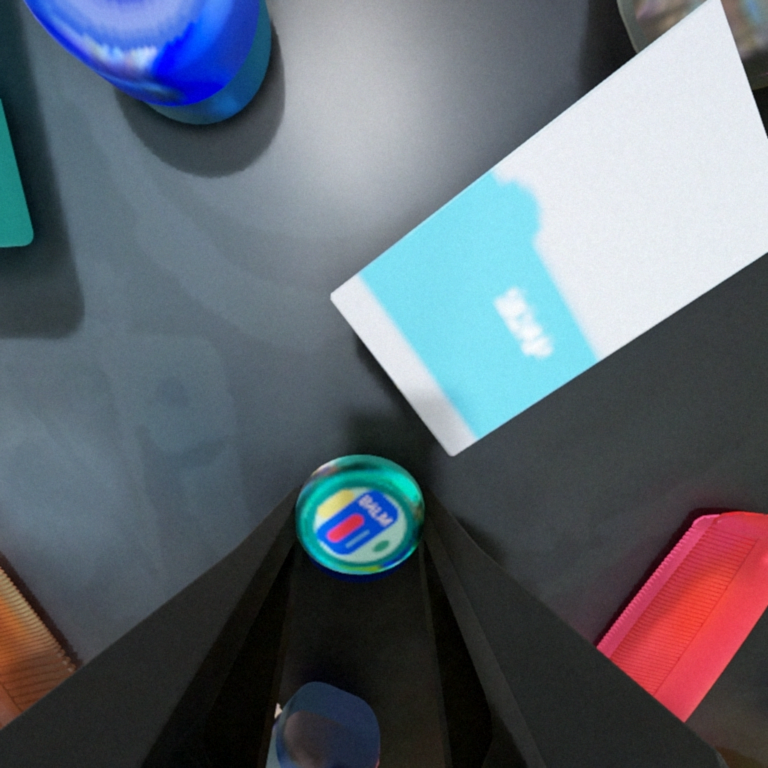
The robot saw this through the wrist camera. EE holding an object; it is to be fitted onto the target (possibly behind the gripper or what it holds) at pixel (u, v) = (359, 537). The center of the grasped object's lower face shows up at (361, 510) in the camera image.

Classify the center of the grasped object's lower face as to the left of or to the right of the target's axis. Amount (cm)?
0.0 cm

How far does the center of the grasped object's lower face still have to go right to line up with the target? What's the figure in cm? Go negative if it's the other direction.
0.0

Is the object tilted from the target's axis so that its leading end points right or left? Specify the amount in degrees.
left, 1 deg

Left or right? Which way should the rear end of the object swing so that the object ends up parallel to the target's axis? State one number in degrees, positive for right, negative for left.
-1

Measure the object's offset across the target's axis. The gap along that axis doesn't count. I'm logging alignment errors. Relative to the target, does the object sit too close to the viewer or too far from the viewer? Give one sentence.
It sits too close to the viewer.

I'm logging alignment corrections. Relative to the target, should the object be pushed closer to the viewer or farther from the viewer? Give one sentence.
It should be pushed farther from the viewer.

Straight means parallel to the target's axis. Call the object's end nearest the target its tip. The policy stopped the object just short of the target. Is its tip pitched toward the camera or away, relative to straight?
Its tip is pitched toward the camera.

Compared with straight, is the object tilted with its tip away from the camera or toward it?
It's tilted with its tip toward the camera.

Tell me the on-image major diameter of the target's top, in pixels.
113 px

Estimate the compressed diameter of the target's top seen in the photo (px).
94 px

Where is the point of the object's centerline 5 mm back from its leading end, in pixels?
(360, 522)

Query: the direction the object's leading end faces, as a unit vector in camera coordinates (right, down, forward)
[-0.04, -0.33, 0.94]

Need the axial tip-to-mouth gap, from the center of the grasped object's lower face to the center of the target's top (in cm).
0.4 cm
